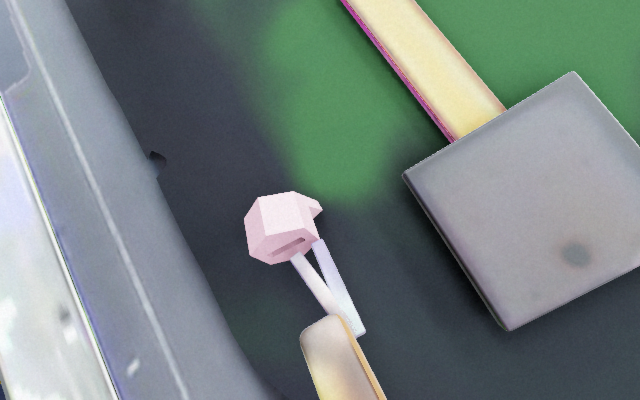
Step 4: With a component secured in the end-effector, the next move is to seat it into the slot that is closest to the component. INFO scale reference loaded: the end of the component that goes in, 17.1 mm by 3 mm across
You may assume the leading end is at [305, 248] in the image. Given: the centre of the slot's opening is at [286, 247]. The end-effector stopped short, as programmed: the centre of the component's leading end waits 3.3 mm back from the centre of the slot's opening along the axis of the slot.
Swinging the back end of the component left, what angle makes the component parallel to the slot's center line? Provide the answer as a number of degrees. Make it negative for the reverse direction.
7
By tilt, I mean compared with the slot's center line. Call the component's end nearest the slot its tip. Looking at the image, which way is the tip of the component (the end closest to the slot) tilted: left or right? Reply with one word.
left
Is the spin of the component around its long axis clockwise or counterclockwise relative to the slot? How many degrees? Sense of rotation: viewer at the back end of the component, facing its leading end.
clockwise, 11 degrees
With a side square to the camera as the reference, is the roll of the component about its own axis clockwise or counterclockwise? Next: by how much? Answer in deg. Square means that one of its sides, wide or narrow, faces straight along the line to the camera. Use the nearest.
counterclockwise, 3 degrees
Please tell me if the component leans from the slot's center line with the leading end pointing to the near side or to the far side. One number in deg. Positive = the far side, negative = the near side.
10
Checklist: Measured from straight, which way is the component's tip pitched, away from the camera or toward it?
The tip is pitched 10° away from the camera.
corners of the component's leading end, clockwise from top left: [287, 255], [321, 236], [323, 240], [290, 259]
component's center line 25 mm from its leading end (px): [329, 296]
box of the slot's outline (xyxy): [265, 236, 306, 257]
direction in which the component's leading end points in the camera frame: [-0.40, -0.61, 0.68]
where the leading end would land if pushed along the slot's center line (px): [304, 241]
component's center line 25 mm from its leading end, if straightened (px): [322, 303]
